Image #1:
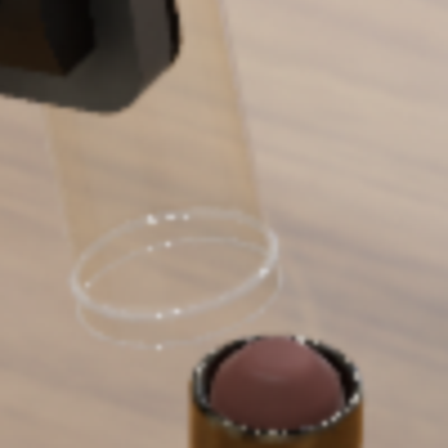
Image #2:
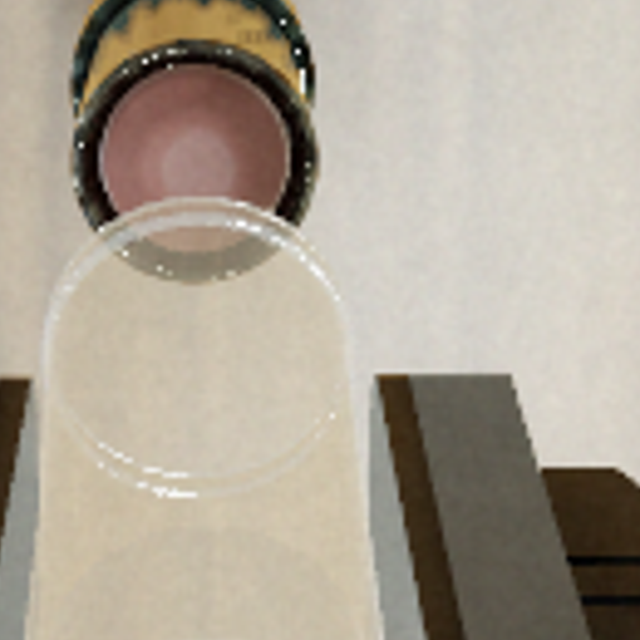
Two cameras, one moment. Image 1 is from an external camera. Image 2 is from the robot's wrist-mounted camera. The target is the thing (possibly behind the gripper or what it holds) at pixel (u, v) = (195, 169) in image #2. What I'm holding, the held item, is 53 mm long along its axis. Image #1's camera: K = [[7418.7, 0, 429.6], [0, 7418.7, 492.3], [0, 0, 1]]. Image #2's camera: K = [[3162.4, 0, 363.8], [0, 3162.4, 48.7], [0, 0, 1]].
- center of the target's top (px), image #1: (277, 355)
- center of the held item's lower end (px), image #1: (180, 294)
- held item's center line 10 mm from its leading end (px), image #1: (159, 193)
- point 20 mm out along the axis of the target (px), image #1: (281, 163)
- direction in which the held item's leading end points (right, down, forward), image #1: [0.16, 0.84, 0.51]
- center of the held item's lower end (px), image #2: (198, 338)
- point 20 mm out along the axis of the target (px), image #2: (196, 224)
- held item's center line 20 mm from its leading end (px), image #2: (201, 490)
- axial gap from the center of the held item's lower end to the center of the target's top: 3 mm
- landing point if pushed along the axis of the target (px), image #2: (198, 328)
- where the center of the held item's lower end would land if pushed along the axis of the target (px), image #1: (180, 322)
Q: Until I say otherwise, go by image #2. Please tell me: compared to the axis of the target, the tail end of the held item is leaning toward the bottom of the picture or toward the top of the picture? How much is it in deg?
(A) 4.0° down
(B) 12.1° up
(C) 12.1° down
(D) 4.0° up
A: C
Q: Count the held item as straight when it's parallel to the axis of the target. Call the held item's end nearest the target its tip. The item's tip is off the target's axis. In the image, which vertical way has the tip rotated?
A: Up
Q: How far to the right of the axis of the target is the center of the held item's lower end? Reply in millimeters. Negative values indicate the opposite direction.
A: 0
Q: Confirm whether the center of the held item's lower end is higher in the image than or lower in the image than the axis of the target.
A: lower
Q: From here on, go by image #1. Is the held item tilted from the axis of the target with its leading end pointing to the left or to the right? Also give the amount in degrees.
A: right, 10.7°
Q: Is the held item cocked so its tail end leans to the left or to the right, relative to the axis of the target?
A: left
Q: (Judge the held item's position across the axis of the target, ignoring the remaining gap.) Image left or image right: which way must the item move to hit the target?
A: Image right
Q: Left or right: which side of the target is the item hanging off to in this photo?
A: left
